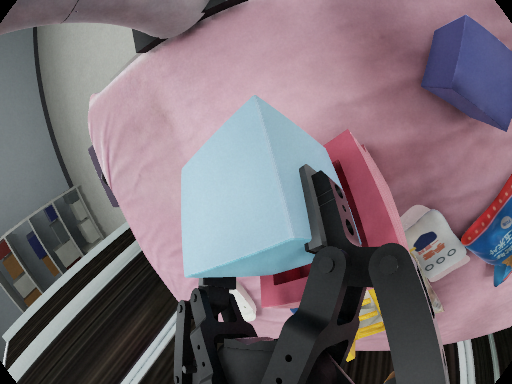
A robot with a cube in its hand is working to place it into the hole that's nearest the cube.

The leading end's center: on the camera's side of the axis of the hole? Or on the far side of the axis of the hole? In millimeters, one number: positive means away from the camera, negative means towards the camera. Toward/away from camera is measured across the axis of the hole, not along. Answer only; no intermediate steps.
4.6
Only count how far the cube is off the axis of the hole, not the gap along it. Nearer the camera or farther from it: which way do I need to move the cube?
Nearer the camera.
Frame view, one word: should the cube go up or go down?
down
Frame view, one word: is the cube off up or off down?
up
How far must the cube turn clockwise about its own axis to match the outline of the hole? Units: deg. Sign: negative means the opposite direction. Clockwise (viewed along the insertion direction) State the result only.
-1
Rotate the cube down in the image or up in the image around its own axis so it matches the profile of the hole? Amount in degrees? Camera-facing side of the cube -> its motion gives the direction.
1 degree up
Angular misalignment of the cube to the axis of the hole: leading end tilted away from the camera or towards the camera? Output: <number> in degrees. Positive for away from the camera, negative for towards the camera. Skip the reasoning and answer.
8
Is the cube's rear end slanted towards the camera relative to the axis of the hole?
yes
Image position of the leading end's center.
(299, 214)
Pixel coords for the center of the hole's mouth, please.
(308, 223)
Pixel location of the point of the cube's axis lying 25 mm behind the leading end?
(276, 207)
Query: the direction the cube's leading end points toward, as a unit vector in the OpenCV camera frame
[0.70, 0.23, 0.67]
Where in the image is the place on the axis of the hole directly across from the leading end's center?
(302, 220)
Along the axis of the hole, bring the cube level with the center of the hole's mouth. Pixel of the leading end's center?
(305, 217)
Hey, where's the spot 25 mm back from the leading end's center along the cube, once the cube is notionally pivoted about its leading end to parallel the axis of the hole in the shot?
(275, 201)
